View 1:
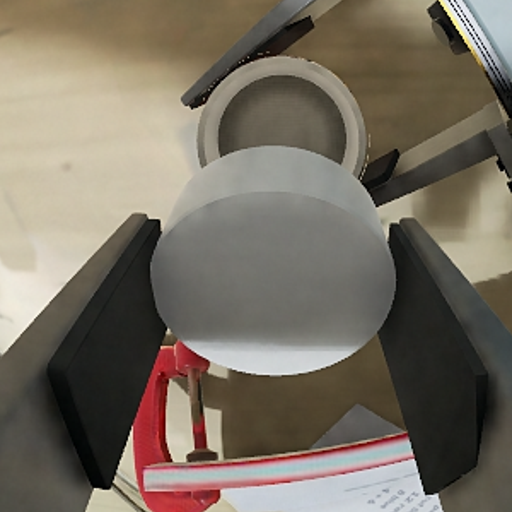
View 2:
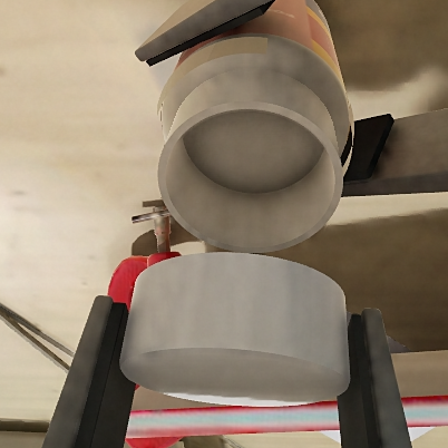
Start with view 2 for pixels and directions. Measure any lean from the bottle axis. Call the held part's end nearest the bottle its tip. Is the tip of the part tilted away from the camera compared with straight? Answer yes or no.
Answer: no

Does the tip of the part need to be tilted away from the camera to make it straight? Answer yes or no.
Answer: yes

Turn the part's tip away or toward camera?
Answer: away

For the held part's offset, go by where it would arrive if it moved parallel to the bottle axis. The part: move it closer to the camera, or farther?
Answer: Closer

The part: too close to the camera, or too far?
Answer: Too far

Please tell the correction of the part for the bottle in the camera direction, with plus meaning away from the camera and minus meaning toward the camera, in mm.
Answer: -24.6 mm
